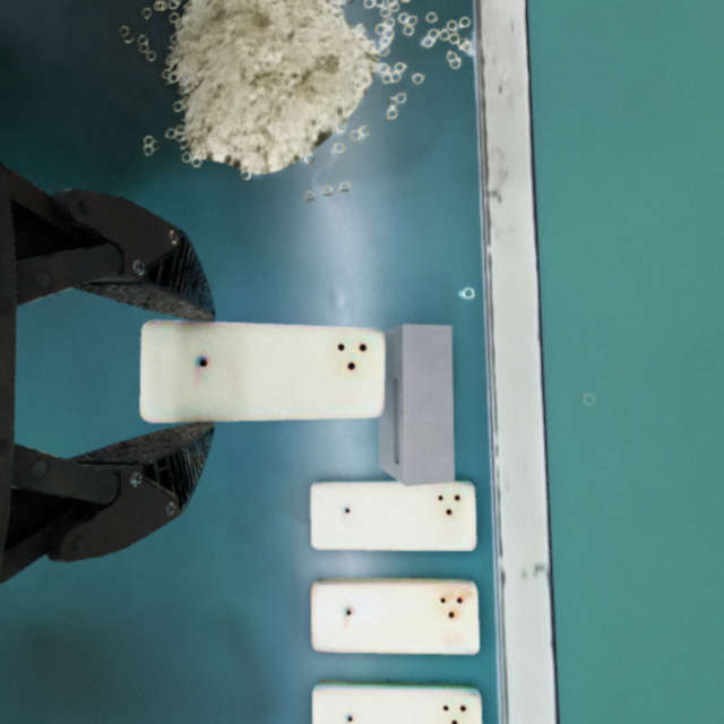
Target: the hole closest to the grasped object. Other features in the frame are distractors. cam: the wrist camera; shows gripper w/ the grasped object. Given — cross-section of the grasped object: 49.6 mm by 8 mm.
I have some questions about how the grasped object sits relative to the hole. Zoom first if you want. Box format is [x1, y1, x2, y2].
[120, 140, 500, 520]
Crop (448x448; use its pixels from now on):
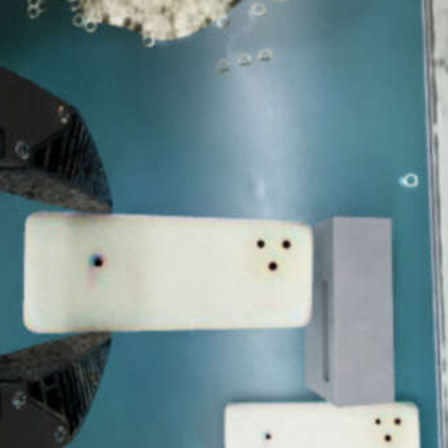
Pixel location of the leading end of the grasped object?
[310, 274]
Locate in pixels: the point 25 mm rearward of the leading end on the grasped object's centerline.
[259, 273]
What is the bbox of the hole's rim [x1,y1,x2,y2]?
[321, 280, 329, 383]
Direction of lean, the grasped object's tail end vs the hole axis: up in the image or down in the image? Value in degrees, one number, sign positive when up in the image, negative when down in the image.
1
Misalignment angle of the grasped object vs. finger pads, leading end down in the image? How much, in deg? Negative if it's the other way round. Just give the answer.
1
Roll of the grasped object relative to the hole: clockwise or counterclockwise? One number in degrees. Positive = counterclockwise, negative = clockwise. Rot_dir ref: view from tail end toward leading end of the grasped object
-2
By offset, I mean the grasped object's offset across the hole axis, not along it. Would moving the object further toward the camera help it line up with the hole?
No
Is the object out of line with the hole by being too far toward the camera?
Yes
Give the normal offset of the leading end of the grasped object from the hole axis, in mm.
29.7
